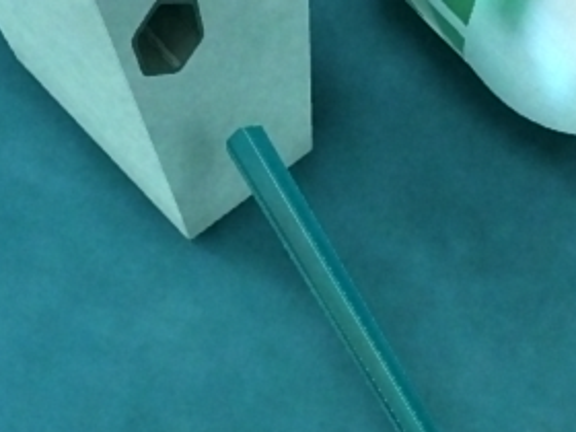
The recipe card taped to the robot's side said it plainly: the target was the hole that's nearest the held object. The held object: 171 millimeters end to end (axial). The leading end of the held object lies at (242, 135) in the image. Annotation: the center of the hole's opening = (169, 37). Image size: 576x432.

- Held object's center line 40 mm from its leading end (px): (377, 363)
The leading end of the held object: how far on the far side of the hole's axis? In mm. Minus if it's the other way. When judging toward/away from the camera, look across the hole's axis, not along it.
10
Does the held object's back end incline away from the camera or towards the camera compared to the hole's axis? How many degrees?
Away, 6.2°
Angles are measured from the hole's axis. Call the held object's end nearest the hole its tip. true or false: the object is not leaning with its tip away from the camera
true
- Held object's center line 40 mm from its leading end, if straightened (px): (414, 332)
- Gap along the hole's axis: 10 mm
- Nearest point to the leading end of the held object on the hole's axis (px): (223, 100)
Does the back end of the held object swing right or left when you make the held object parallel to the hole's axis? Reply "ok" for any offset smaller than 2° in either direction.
Right
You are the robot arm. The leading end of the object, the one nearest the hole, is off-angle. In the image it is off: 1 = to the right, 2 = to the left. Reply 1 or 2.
1
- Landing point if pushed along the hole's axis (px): (194, 79)
